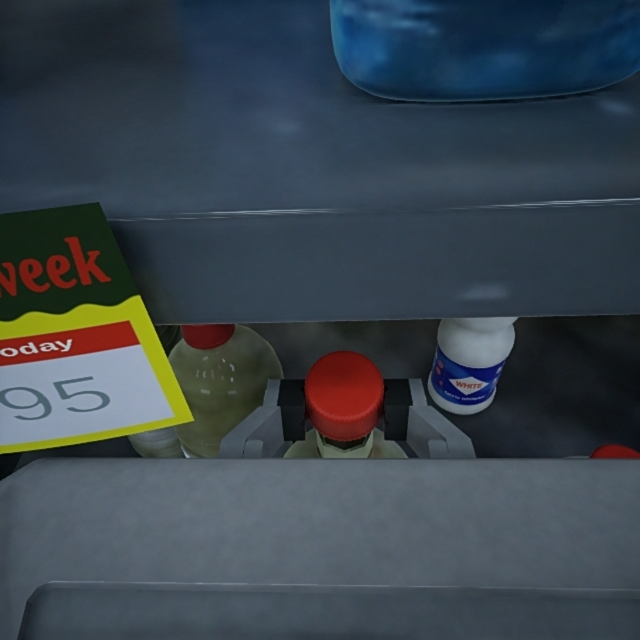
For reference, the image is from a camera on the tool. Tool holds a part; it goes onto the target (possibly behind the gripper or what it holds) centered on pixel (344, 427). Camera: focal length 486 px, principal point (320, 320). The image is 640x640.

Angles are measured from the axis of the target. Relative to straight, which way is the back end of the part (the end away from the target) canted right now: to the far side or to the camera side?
Camera side
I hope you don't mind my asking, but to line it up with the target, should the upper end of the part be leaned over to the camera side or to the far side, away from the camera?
Far side
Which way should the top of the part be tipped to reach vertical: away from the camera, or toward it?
away
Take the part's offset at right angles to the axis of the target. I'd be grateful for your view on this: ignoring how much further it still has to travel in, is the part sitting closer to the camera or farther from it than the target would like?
closer
